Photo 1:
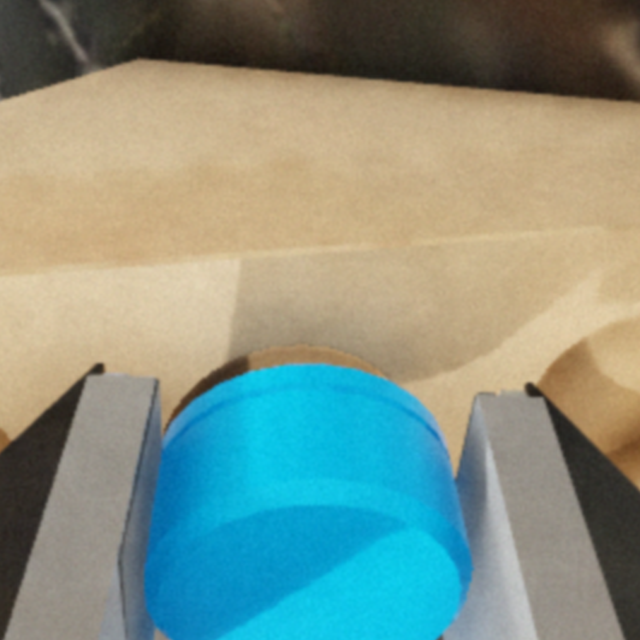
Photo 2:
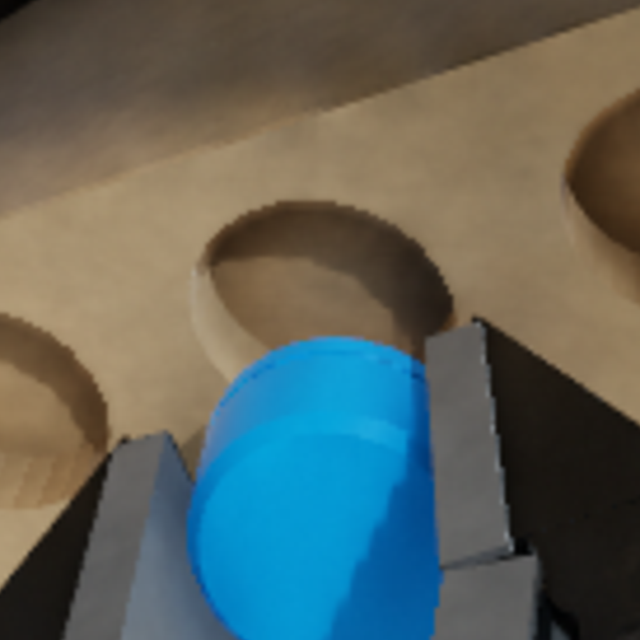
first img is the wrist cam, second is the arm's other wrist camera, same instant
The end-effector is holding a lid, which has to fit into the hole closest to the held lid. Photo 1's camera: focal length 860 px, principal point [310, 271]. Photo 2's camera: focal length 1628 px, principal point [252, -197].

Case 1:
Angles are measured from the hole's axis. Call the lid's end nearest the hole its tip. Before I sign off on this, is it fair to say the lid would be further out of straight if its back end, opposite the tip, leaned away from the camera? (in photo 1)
Yes
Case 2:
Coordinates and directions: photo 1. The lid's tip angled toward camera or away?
toward
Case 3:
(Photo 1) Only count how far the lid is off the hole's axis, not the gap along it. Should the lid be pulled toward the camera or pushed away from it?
pushed
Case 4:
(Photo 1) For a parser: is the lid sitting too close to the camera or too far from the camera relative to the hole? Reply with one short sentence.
It is too close to the camera.
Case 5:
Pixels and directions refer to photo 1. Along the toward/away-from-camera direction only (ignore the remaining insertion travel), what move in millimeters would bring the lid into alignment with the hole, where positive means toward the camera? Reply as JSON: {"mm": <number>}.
{"mm": -8.9}
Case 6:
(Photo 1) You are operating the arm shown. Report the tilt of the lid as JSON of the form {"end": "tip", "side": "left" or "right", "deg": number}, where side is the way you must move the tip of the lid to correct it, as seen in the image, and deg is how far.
{"end": "tip", "side": "left", "deg": 9}
